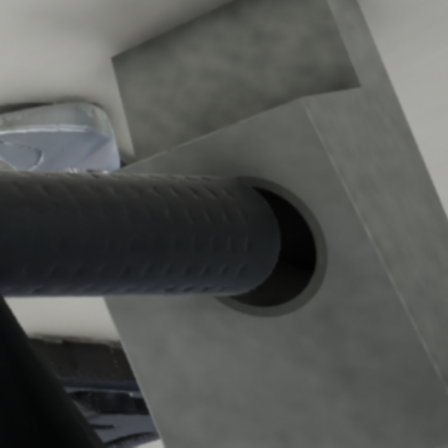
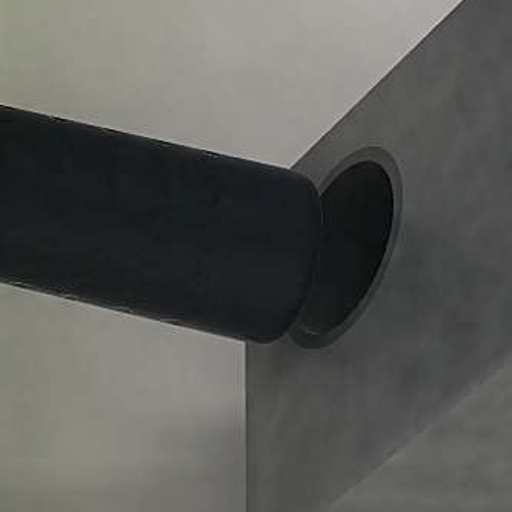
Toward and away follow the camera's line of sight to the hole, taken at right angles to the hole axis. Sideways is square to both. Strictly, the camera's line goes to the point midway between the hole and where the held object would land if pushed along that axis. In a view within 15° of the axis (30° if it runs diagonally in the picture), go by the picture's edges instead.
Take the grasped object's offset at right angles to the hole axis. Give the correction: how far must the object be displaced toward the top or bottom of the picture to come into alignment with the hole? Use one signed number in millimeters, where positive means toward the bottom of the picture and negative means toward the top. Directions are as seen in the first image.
+3.7 mm

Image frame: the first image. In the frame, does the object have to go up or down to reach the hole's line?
It has to go down in the frame.

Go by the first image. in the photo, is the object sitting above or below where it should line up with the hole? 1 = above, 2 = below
1

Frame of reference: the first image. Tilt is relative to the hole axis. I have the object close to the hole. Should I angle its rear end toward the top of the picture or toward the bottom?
Bottom

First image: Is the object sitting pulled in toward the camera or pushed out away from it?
Pushed out away from the camera, 1.7 mm.

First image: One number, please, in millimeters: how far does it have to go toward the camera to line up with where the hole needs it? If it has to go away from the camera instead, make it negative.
+1.7 mm
